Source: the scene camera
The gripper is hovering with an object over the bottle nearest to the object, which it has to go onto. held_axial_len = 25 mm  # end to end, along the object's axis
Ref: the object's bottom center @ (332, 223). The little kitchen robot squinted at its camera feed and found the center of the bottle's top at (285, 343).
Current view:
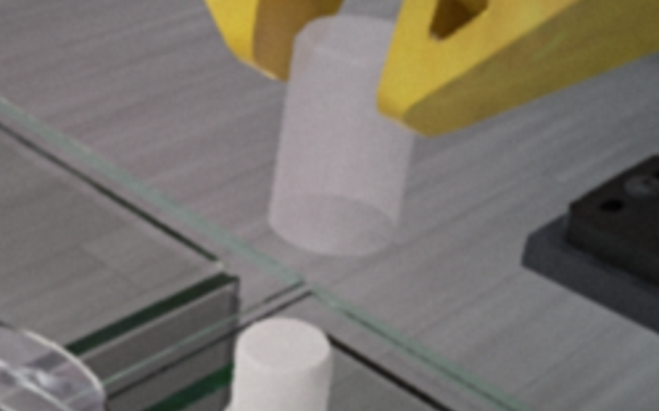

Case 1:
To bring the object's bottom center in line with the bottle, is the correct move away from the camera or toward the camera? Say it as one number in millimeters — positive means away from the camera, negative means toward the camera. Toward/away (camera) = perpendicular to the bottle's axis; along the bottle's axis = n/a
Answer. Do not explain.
-7
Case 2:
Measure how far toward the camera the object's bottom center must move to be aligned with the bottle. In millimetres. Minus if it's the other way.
+7
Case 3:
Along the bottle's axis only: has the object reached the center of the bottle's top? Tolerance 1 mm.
no
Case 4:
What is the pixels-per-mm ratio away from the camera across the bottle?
4.6
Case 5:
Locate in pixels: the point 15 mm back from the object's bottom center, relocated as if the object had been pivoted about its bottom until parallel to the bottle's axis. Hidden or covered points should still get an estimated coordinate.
(347, 117)
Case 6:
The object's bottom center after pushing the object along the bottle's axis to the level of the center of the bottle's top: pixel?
(318, 317)
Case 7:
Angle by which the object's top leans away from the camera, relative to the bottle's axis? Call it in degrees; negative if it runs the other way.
+2
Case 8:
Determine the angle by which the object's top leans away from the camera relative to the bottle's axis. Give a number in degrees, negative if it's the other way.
+2
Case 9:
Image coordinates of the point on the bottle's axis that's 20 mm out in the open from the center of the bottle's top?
(302, 211)
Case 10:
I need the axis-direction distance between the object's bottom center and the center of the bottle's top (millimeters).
15
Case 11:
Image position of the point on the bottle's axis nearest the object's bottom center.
(297, 247)
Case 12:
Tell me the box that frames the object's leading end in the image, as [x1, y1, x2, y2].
[268, 193, 396, 256]
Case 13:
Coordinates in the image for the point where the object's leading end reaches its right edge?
(396, 232)
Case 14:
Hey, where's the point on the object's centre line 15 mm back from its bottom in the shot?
(350, 115)
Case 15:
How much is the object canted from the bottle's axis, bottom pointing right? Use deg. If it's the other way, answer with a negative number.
-1
